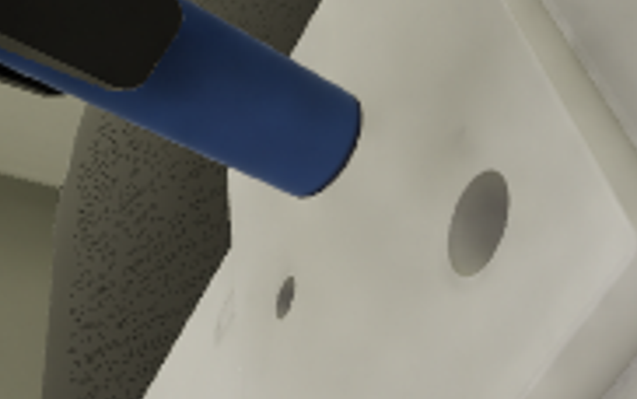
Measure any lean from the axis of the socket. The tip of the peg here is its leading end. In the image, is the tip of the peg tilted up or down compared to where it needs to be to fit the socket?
down
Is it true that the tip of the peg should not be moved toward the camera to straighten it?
No
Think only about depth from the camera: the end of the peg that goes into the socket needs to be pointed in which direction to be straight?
Toward the camera
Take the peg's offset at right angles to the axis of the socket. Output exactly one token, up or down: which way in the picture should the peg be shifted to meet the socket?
down
